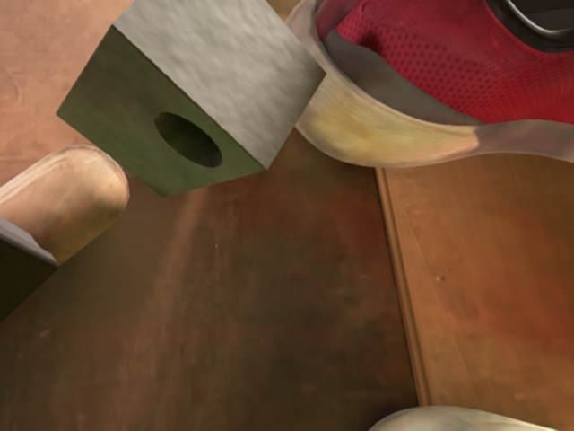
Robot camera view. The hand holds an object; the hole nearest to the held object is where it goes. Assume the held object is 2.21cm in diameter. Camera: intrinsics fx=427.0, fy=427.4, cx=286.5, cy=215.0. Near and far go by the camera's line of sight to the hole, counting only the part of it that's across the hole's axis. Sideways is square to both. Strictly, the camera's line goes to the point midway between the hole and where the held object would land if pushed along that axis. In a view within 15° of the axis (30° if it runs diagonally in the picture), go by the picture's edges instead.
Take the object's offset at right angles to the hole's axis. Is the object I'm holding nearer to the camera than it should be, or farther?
It's nearer than it should be.

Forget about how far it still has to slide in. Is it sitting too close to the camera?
Yes

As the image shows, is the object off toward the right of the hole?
No

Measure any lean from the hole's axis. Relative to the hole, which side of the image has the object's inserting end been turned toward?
Right
